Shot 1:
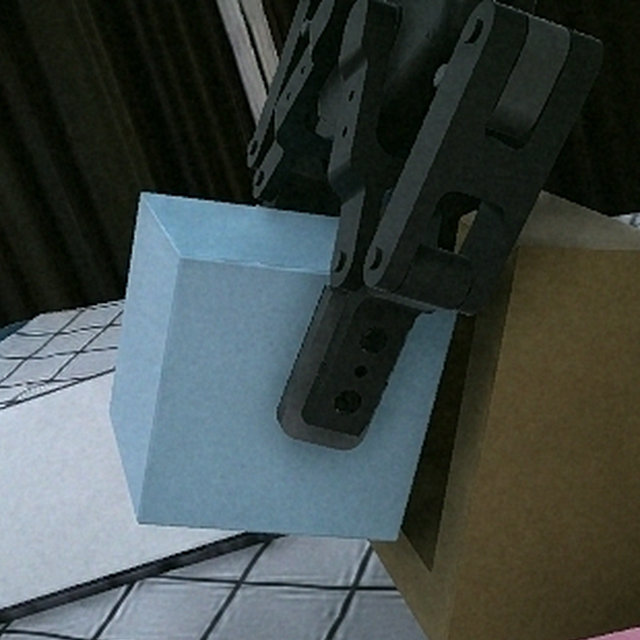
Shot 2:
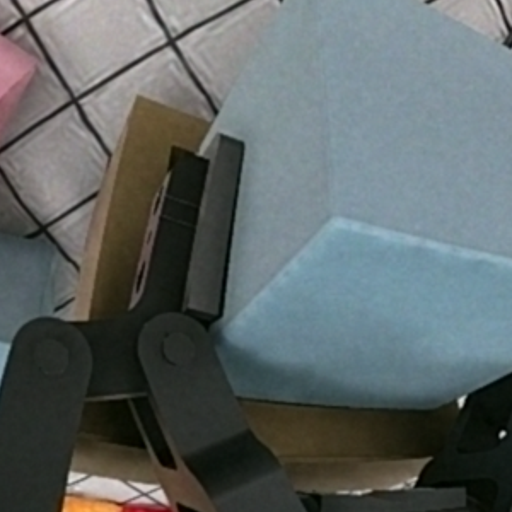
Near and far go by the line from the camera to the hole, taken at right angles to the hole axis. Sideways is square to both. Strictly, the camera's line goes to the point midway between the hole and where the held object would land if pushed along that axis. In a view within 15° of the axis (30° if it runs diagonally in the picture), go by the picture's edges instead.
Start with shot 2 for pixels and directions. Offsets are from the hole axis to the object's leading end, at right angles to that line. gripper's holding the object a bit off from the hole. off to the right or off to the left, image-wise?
to the right

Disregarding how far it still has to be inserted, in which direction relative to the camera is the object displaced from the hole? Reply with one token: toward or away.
toward

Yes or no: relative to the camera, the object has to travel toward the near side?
No

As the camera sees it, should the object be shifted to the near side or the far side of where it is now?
the far side

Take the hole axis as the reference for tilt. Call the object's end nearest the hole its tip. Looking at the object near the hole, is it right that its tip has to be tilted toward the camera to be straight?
Yes

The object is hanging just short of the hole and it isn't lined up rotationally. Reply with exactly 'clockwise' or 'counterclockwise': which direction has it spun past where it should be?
clockwise

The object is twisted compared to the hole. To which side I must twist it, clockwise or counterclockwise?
Counterclockwise
